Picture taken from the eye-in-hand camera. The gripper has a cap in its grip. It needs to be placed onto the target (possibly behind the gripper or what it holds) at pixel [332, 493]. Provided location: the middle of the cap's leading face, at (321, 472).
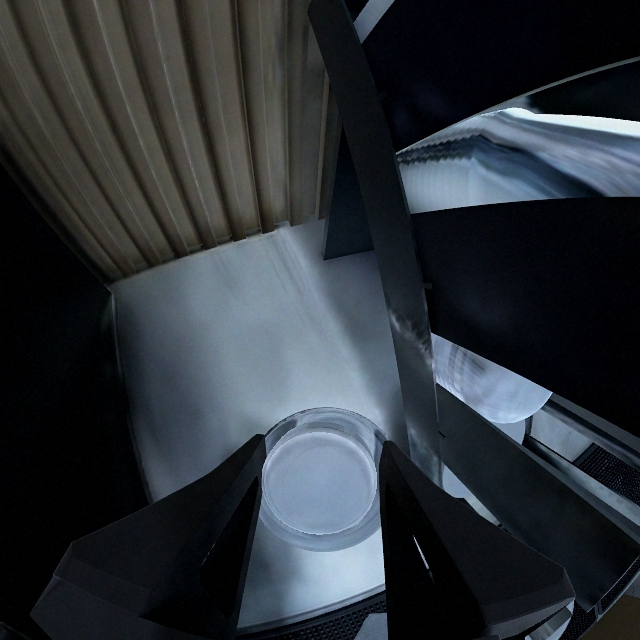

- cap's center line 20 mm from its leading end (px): (322, 484)
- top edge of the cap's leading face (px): (321, 419)
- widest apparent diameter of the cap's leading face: 108 px
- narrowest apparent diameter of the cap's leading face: 100 px
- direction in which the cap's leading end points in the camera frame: [0.00, 0.27, 0.96]
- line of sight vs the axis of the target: 10 degrees
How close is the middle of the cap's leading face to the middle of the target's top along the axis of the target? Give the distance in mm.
Can't tell exactly when looking along the axis: probably 2 to 17 mm. A look from the side would settle it.
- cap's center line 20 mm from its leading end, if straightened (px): (325, 476)
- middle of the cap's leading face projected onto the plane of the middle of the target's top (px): (319, 470)
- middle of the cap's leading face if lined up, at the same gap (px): (334, 497)
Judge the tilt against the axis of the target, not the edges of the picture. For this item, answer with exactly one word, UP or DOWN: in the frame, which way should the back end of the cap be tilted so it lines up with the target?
UP
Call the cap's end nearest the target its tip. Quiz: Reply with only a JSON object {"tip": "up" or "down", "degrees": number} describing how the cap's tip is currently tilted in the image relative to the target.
{"tip": "up", "degrees": 7}
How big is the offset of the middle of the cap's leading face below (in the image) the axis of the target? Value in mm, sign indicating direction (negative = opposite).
-10
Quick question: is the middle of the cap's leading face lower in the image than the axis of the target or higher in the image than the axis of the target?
higher
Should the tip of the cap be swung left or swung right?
It should be swung left.
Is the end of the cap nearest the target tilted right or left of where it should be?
right
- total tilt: 8 degrees
